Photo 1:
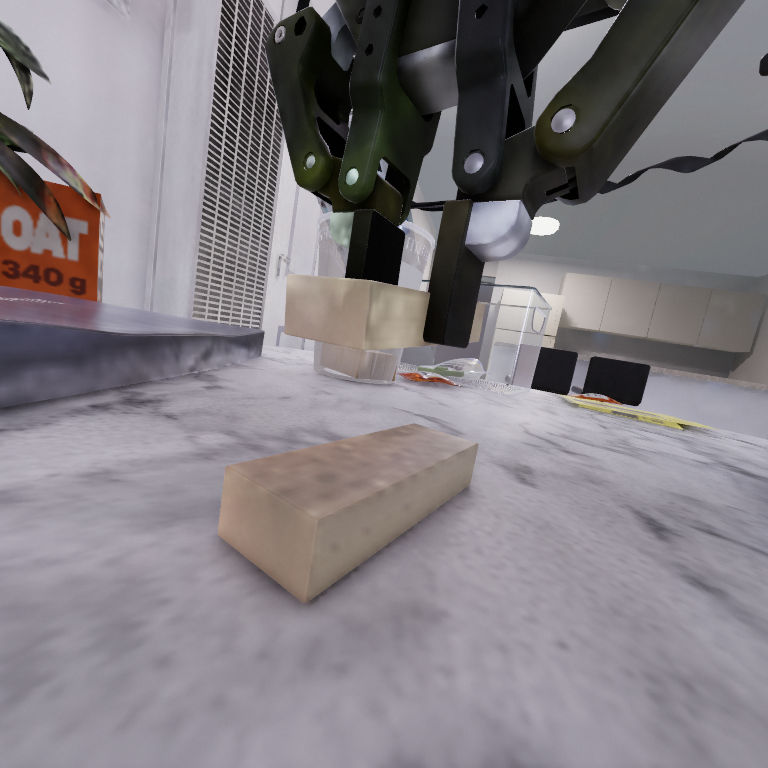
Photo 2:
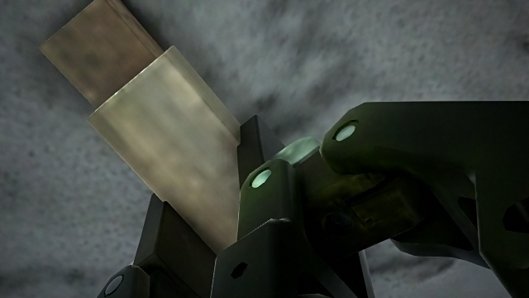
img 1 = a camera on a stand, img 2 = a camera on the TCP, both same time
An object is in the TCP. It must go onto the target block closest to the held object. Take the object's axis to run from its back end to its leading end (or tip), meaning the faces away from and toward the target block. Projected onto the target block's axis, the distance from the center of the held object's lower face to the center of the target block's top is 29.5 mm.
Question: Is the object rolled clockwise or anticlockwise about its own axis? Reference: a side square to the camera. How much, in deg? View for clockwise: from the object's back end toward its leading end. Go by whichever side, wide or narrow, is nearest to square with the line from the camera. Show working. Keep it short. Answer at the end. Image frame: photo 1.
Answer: Across its leading end, its midline runs from (370, 333) to (438, 345)
Square to the camera, that would run from (363, 334) to (442, 343)
So it's rolled about 30° clockwise
=> Clockwise, 30°
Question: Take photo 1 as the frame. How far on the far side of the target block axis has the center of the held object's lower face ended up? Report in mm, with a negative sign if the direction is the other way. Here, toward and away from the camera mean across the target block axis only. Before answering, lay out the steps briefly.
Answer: Photo 1: leading end at (402, 339), target block at (385, 451)
Photo 2: leading end at (230, 180), target block at (155, 117)
Let g be the gap along the axis, d the offset away from photo 1's camera, and s the offset to the right in photo 1
s ≈ -0.9 mm
In photo 1 it looks 35.6 mm out along the axis: 0.95 g + 0.31 d = 35.6
In photo 2 it looks 24.3 mm across the axis (right is positive): 1.0 d - 0.04 s = 24.3
Solving: g = 29.6 mm, d = 24.3 mm
=> +24.3
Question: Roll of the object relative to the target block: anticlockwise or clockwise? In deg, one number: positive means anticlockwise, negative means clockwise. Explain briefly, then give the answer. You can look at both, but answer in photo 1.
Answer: Across its leading end, its midline runs from (370, 333) to (438, 345)
Matched to the target block, that would run from (371, 333) to (438, 345)
So it's rolled about 1° anticlockwise
=> +1
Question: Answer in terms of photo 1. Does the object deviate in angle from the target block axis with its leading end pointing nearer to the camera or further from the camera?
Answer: Further
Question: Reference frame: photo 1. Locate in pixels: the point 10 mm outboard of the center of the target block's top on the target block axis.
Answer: (392, 414)
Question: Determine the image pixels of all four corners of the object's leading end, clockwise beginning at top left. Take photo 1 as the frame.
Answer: (282, 334), (422, 332), (479, 342), (363, 351)
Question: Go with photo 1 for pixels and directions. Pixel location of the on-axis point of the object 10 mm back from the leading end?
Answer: (406, 307)
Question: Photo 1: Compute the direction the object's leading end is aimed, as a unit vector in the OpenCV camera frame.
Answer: [-0.11, 0.97, 0.22]
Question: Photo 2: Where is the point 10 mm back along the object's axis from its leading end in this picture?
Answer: (228, 195)
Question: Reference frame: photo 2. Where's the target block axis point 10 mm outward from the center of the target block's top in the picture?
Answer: (151, 128)
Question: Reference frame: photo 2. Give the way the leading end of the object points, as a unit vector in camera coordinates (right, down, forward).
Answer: [0.00, -0.33, 0.95]
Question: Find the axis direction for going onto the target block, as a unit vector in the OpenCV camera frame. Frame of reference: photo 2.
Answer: [-0.07, -0.40, 0.91]
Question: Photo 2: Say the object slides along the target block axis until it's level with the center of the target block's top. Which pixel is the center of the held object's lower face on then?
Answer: (228, 139)
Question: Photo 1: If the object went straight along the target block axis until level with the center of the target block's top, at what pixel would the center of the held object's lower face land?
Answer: (387, 427)
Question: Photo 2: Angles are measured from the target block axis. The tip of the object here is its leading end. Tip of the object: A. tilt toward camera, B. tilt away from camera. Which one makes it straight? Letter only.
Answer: A
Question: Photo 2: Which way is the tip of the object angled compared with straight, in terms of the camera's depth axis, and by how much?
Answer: Away from the camera, 4°
